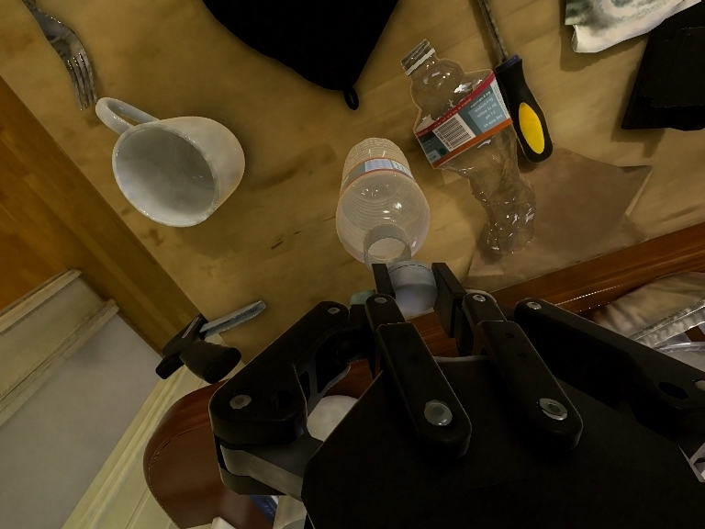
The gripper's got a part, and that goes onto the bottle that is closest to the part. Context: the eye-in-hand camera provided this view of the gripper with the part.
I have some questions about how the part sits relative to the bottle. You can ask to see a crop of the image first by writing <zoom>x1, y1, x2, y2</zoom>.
<zoom>360, 210, 480, 330</zoom>
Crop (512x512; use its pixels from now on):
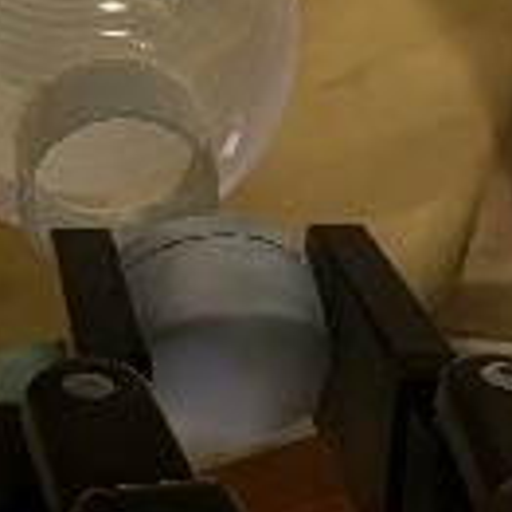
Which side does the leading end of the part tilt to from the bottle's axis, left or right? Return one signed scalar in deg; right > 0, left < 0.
-1
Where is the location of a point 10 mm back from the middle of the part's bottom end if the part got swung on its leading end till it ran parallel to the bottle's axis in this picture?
(210, 337)
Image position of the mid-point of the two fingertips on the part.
(200, 293)
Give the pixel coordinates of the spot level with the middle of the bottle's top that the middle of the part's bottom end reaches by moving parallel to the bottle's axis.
(188, 236)
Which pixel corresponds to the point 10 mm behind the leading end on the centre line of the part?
(214, 354)
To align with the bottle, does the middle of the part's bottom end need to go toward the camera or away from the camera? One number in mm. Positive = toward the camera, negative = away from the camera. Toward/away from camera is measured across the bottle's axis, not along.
7.0
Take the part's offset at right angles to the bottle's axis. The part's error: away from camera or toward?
Away from the camera.
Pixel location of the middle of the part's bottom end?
(200, 290)
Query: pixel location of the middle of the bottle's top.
(118, 201)
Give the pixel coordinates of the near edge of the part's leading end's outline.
(188, 213)
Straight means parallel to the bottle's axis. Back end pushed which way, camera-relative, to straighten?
Toward the camera.
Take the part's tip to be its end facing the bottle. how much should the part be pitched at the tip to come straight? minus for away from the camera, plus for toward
-15°
